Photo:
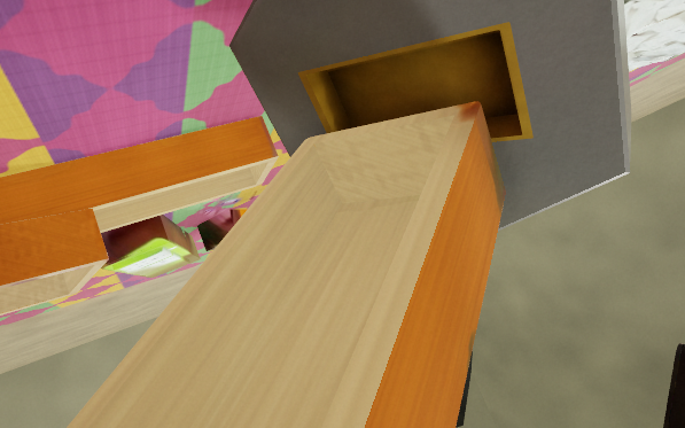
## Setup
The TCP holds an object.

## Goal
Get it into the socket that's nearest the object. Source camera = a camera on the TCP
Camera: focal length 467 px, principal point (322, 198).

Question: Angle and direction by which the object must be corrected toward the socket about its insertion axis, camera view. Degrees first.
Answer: 2° clockwise

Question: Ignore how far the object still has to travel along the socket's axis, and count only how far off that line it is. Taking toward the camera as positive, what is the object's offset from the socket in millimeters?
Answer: -21.9 mm

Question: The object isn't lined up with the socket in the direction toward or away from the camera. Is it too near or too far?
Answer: Too far

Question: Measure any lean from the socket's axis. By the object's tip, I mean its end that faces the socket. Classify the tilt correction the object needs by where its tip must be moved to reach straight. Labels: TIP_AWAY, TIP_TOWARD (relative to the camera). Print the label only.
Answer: TIP_TOWARD

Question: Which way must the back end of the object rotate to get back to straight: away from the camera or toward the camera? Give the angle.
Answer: Away from the camera, 5°

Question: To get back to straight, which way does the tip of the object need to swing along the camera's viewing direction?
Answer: Toward the camera
